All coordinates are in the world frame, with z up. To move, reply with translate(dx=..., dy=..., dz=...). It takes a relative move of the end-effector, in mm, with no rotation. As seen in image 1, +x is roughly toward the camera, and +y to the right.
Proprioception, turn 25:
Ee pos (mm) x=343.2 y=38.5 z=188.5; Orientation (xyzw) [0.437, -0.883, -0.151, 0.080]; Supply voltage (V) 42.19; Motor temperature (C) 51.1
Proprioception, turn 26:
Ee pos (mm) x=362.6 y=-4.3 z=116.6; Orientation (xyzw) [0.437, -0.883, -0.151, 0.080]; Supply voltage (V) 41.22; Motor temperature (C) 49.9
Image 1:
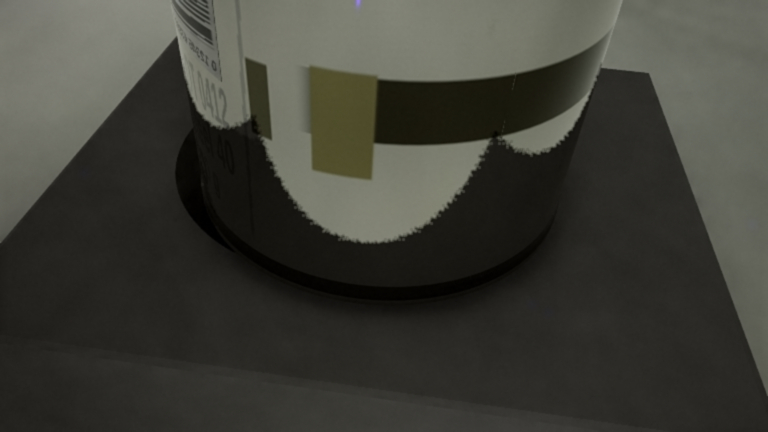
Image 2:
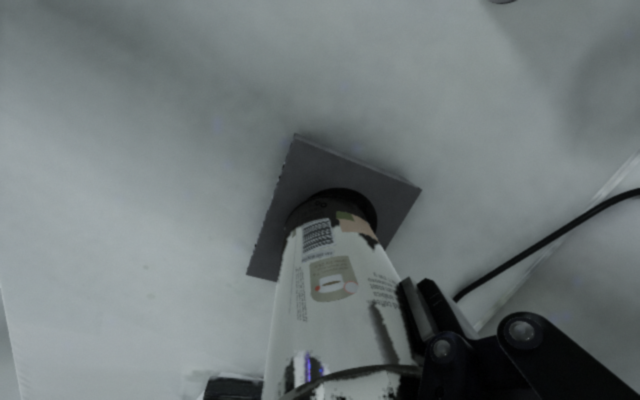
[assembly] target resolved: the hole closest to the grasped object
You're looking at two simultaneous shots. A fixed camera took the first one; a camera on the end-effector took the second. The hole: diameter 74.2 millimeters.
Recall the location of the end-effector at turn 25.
x=343.2 y=38.5 z=188.5

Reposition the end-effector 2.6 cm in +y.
translate(dx=0.0, dy=26.0, dz=0.0)

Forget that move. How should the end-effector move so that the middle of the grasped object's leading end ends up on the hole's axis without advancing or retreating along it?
translate(dx=-8.0, dy=-5.7, dz=0.0)
